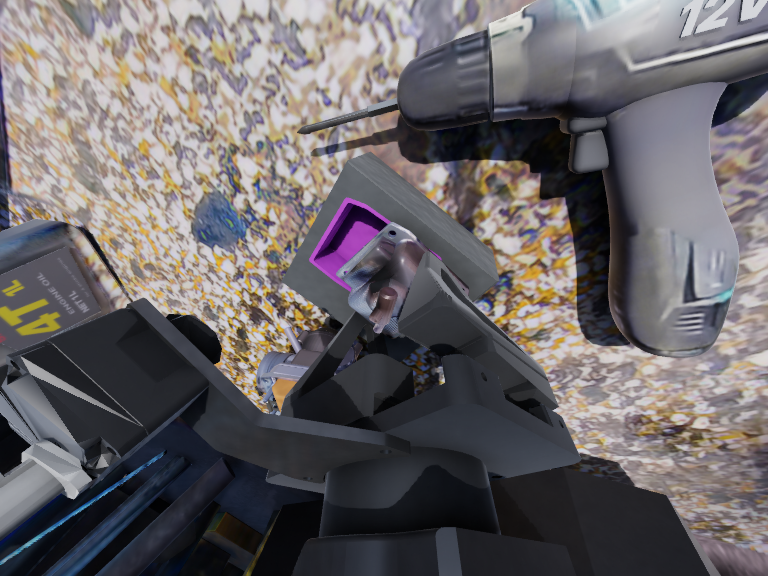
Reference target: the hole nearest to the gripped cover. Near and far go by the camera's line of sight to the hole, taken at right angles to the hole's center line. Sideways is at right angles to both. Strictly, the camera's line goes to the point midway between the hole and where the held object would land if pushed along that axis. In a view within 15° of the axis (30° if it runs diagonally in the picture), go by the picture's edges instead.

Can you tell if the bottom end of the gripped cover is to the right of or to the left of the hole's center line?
right
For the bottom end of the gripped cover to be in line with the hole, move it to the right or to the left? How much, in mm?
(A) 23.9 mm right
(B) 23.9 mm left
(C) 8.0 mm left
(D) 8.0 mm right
B
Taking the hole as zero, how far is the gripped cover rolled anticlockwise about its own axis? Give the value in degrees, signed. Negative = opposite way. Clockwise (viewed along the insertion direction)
-10
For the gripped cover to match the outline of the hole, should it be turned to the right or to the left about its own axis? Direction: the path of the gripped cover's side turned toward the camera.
left
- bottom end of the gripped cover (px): [402, 279]
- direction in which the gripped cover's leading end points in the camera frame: [0.17, -0.57, 0.81]
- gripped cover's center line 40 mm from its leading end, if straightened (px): [389, 316]
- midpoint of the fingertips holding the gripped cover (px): [398, 285]
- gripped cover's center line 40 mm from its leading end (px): [394, 320]
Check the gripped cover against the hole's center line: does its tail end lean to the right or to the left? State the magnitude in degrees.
right, 5°
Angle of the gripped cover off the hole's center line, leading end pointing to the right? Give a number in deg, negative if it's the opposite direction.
-5
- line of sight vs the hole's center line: 31°
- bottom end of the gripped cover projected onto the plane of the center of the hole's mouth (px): [404, 273]
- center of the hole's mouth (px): [371, 261]
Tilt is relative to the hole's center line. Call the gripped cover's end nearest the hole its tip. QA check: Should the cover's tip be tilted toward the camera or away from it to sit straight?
The tip should be tilted 2° away from the camera.
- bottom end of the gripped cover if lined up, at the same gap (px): [368, 267]
